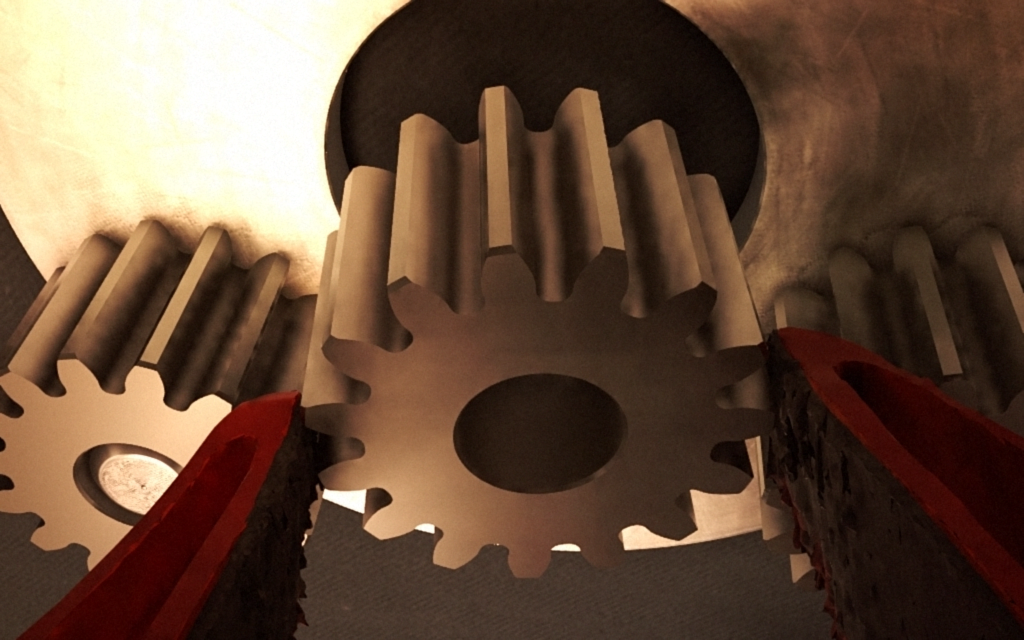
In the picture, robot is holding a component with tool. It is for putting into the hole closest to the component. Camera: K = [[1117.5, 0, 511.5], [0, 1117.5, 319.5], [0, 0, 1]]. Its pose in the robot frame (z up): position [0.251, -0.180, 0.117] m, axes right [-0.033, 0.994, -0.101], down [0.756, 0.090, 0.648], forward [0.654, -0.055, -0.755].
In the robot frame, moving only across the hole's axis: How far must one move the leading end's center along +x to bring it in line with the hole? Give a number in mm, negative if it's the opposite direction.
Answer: -0.5
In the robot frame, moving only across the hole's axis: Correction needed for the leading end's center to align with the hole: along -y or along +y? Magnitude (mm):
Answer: +y, 0.2 mm
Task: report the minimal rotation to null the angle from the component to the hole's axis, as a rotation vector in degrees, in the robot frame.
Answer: [8, 0, 0]
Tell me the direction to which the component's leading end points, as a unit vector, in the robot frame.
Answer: [0.00, -0.13, -0.99]
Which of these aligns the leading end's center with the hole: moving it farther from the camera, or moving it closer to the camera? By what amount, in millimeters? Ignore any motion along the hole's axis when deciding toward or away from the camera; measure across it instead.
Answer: Closer, 0.6 mm
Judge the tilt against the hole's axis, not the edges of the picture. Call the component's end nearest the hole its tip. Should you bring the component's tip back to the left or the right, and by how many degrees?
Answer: The right, 8°
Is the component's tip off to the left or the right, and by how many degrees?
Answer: The left, 8°
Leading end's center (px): (528, 260)
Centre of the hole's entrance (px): (541, 179)
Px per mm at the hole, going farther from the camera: 7.2
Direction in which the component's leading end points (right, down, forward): [-0.03, -0.65, 0.76]
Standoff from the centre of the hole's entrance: 14.7 mm
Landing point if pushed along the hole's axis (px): (539, 183)
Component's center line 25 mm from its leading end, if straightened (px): (503, 429)
